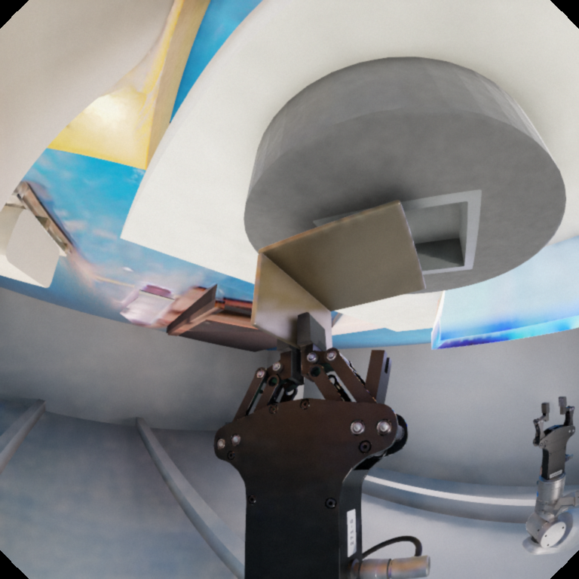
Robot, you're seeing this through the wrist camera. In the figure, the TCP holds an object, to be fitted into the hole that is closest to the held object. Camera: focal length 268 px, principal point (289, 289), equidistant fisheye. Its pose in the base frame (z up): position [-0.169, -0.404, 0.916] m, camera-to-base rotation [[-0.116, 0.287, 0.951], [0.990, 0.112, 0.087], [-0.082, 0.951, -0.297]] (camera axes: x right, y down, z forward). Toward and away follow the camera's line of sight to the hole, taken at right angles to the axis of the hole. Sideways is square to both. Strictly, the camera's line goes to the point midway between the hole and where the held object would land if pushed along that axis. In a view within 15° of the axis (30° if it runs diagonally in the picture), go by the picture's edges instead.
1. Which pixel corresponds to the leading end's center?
(354, 268)

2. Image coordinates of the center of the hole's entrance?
(410, 248)

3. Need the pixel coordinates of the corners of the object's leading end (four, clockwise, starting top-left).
(257, 248), (399, 198), (425, 285), (327, 308)

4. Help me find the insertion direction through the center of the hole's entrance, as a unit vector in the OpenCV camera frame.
[0.08, -0.95, 0.30]

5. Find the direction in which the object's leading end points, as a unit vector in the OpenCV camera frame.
[0.03, -0.88, 0.48]

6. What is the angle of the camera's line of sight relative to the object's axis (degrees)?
57

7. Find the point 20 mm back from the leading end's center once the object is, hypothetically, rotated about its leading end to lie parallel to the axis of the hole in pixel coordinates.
(354, 304)

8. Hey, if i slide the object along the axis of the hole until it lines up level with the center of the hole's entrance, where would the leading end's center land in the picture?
(354, 234)

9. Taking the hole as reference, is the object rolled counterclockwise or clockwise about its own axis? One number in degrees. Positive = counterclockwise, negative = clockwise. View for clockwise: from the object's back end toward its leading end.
0

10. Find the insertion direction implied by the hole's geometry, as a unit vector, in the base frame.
[0.00, 0.00, -1.00]

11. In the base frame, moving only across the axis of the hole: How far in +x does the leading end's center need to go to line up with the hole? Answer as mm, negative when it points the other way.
4

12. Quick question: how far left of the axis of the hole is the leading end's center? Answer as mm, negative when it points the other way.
34

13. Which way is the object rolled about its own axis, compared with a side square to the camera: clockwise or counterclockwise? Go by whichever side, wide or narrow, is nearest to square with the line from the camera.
Counterclockwise

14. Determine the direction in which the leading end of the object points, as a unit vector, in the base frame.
[0.20, -0.03, -0.98]

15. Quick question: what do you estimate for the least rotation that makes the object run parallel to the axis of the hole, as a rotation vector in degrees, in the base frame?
[2, 12, 0]

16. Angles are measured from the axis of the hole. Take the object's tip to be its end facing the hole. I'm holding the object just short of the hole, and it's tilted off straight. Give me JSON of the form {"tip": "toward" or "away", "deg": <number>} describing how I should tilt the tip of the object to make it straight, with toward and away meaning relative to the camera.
{"tip": "toward", "deg": 10}

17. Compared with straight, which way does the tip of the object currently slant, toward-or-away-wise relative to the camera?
Away from the camera

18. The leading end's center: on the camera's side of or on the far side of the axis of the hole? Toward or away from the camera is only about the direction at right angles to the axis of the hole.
Camera's side

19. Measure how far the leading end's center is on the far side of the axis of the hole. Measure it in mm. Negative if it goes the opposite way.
-21

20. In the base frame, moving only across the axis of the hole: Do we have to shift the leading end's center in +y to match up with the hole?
Yes
